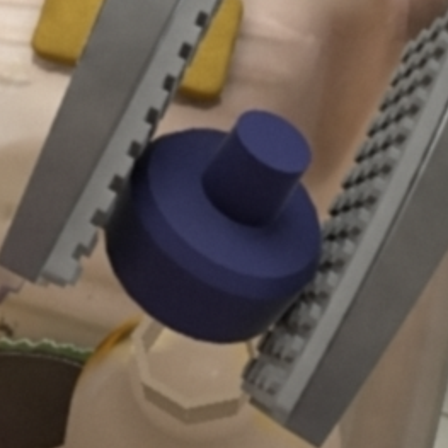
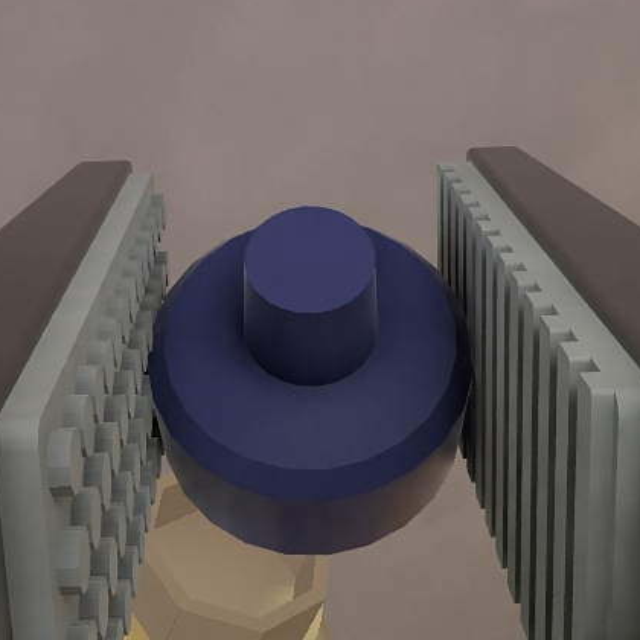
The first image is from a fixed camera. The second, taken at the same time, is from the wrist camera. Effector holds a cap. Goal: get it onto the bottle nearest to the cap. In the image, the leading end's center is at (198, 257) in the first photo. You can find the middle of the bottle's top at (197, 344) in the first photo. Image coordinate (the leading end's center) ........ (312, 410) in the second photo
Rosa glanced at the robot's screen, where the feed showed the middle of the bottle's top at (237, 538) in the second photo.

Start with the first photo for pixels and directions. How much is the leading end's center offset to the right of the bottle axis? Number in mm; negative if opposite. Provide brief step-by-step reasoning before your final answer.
Leading end at (198, 257), bottle at (197, 344)
Gap along the axis ≈ 20.3 mm
Pushed straight on, it lands at (202, 330)
Its miss has a component of 6.2 px to the right
Scale that way ≈ 6.77 px/mm
Offset = 6.2 / 6.77 = 0.9 mm
Answer: 0.9

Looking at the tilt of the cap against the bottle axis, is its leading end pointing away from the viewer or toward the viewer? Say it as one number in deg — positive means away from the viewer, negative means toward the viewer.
-6

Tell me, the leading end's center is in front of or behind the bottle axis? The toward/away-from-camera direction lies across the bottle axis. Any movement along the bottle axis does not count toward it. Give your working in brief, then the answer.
The first photo: leading end at (198, 257), bottle at (197, 344)
The second photo: leading end at (312, 410), bottle at (237, 538)
Let g be the gap along the axis, d the offset away from the first photo's camera, and s the offset to the right in the first photo
s ≈ 0.9 mm
In the first photo it looks 10.8 mm out along the axis: 0.43 g + 0.9 d - 0.01 s = 10.8
In the second photo it looks 11.8 mm out along the axis: 0.66 g - 0.51 d - 0.55 s = 11.8
Solving: g = 20.4 mm, d = 2.3 mm
Answer: behind

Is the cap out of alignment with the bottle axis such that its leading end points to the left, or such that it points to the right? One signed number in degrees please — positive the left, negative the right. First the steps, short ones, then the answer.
Leading end at (198, 257)
20 mm back along its center line: (266, 152)
If it were straight, that would be at (189, 160)
The difference has a component of 78.9 px to the right
At about 9.24 px/mm, that's 78.9 / 9.24 = 8.5 mm
Its upper end leans asin(8.5 / 20) = 25° that way, so its leading end points to the left
Answer: 25

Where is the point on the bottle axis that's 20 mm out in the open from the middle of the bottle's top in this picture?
(192, 275)

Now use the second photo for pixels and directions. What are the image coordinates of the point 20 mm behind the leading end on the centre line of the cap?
(310, 274)

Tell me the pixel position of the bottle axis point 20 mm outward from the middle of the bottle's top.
(307, 391)

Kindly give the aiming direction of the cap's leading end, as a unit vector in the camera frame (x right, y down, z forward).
[-0.02, 0.62, 0.79]

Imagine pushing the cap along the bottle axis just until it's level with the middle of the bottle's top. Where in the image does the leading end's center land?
(240, 560)

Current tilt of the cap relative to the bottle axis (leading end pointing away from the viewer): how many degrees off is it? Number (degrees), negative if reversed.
23

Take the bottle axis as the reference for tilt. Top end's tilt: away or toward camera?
toward
